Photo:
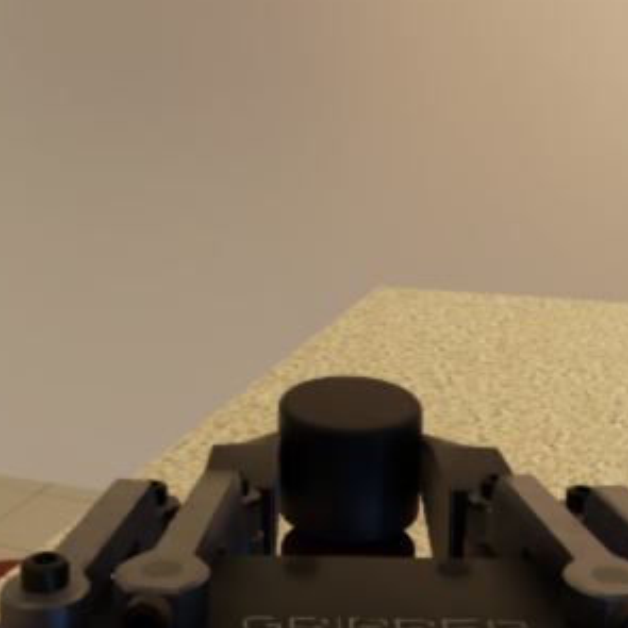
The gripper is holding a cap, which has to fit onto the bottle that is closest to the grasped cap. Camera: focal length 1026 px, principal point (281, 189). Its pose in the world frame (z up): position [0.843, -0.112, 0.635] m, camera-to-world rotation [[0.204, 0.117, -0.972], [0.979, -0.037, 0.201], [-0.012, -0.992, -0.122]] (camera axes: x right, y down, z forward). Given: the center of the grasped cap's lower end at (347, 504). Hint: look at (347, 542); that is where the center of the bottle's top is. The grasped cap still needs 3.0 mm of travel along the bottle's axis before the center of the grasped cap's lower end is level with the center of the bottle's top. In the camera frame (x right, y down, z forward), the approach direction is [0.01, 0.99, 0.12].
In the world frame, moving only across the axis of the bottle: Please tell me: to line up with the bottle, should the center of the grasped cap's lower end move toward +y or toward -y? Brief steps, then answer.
Move to the right ≈ -0.1 mm, along [0.27, 0.96, 0.00]
Move further from the camera ≈ -12.1 mm, along [-0.96, 0.27, 0.00]
y: -0.1 × 0.96 + -12.1 × 0.27 = -3.4 mm
So: -y

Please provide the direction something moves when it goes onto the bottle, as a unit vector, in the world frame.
[0.00, 0.00, -1.00]

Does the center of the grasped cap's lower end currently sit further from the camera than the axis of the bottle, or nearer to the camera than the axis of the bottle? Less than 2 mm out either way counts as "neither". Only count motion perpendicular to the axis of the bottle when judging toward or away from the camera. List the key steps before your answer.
Bottom at (347, 504), bottle at (347, 542)
Gap along the axis ≈ 3.0 mm
Pushed straight on, it lands at (348, 517)
Its miss has a component of 25.7 px further from the camera
Scale that way ≈ 2.12 px/mm
Offset = 25.7 / 2.12 = 12.1 mm
So: further

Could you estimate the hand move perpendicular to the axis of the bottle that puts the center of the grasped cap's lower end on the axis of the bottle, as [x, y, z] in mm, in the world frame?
[11.7, -3.3, 0.0]

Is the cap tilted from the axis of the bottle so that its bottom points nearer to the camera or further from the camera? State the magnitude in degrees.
5° further

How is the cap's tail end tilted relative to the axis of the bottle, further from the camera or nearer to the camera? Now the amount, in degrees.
5° nearer

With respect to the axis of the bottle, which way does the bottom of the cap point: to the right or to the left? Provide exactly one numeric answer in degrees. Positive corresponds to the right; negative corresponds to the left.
-1

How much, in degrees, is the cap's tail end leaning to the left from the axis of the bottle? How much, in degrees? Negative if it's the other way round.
-1

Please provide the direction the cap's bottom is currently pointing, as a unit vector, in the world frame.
[-0.09, 0.00, -1.00]

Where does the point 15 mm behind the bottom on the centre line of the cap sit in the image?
(349, 440)

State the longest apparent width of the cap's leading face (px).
142

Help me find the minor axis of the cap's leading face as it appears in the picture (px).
71

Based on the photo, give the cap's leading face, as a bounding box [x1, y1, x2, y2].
[277, 470, 419, 542]

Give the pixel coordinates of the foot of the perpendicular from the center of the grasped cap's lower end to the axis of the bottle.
(347, 529)
